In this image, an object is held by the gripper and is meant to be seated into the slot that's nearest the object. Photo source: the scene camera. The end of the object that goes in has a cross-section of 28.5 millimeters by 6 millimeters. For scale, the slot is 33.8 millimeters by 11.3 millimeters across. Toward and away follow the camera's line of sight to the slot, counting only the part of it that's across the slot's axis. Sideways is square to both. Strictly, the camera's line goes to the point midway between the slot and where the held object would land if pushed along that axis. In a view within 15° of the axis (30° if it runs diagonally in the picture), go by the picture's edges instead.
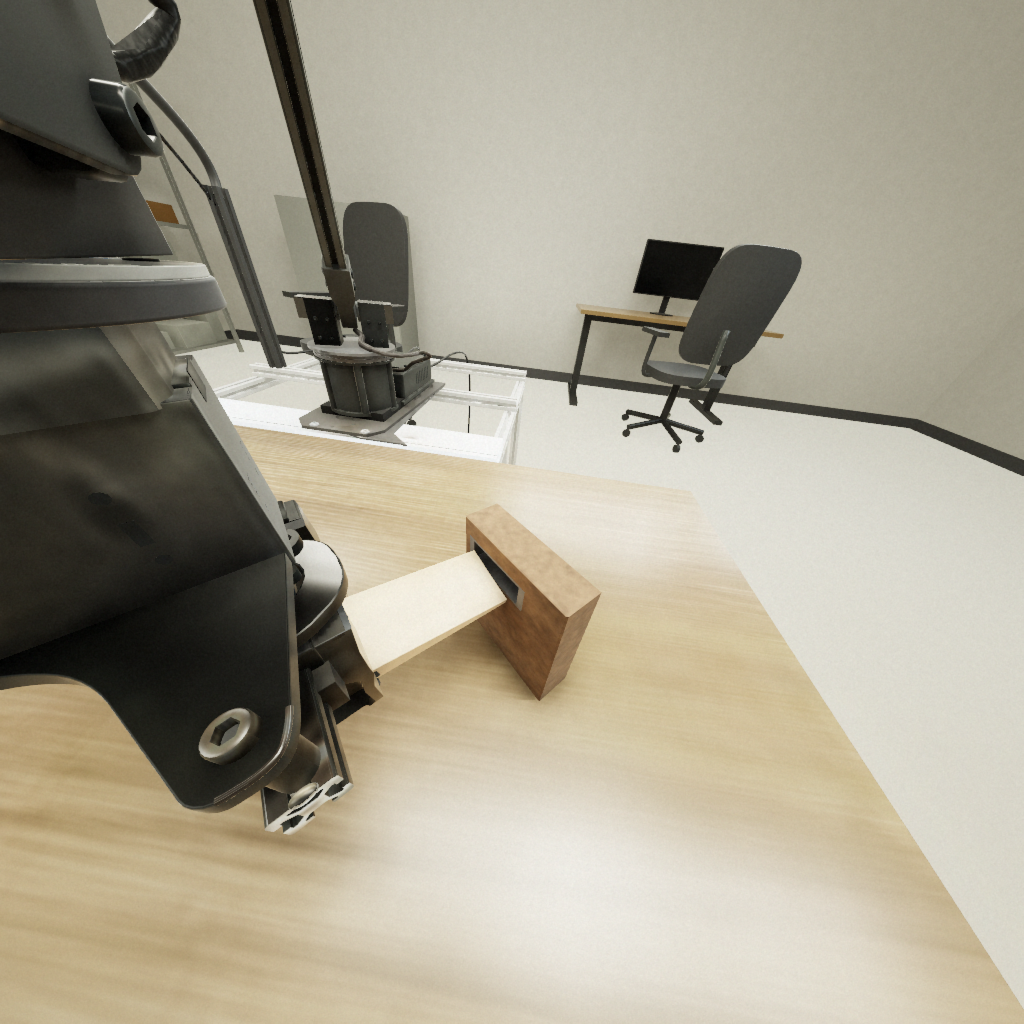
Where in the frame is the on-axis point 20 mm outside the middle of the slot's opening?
[455, 591]

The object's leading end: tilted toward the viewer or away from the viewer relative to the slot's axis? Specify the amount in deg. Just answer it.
2 degrees away

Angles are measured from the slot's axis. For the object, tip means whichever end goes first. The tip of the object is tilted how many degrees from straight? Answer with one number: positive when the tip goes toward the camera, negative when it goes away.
-2°

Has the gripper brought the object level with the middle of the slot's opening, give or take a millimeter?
Yes

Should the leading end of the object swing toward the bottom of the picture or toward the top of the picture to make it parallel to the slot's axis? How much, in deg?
2 degrees up

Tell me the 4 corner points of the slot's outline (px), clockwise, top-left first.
[474, 540], [518, 587], [516, 604], [474, 557]

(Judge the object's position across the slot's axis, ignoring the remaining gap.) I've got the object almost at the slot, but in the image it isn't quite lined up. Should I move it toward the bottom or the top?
top

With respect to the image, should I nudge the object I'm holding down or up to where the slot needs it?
up

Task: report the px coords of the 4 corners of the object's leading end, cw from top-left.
[475, 549], [507, 599], [505, 602], [474, 553]

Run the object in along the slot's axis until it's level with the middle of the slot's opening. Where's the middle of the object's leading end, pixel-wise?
[491, 574]

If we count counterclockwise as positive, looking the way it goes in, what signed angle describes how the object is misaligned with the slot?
-16°

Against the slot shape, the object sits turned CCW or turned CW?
CW

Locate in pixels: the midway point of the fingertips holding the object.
[329, 667]

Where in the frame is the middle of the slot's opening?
[494, 571]

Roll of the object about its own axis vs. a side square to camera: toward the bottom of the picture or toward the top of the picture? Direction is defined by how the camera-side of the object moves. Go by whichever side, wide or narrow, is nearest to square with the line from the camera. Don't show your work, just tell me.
Up

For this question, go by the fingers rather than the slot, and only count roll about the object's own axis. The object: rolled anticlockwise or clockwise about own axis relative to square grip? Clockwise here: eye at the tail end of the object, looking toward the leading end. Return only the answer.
Clockwise

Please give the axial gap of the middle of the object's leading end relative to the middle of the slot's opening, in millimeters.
0.6

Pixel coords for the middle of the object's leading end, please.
[490, 575]

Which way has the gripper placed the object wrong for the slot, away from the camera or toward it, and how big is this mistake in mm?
Away from the camera, 4.8 mm.

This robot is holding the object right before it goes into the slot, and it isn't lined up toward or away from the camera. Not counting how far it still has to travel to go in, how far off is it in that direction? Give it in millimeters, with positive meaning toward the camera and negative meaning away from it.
-4.8 mm
